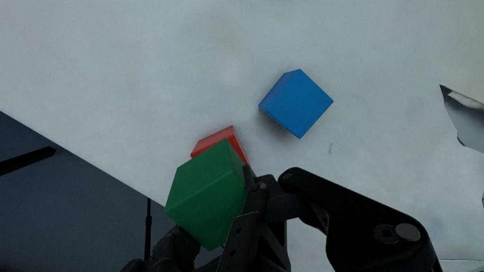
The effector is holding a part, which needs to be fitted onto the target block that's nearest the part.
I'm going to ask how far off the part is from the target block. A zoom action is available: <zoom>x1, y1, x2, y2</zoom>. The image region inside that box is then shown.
<zoom>140, 100, 290, 250</zoom>
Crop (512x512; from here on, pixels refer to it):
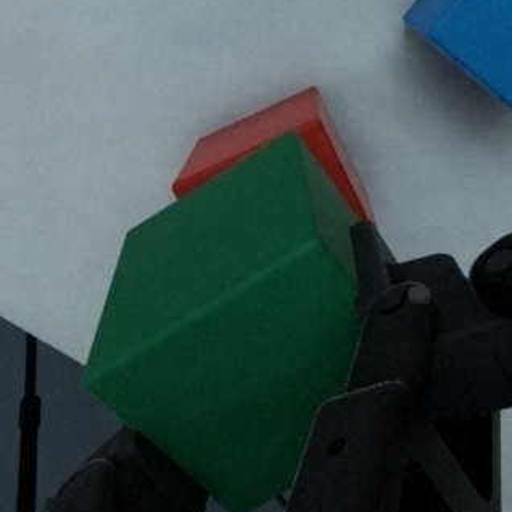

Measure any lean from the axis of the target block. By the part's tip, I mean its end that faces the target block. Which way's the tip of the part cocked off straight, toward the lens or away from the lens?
Toward

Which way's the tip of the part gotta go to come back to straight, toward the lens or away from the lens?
Away

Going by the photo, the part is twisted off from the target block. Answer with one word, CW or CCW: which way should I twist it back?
CW

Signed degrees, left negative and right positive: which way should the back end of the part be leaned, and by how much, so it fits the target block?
-6.3°

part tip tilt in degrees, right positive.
-6.3

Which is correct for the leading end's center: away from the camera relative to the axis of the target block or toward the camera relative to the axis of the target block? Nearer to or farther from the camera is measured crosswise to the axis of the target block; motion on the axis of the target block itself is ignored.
Toward
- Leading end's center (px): [263, 245]
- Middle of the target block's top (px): [280, 222]
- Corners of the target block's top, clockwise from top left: [167, 187], [319, 117], [386, 255], [244, 318]
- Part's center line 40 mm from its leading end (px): [270, 357]
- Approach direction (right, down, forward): [-0.07, -0.26, 0.96]
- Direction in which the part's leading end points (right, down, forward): [-0.16, -0.38, 0.91]
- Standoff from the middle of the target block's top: 25.7 mm
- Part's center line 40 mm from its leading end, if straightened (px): [250, 338]
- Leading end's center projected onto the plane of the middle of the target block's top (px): [268, 207]
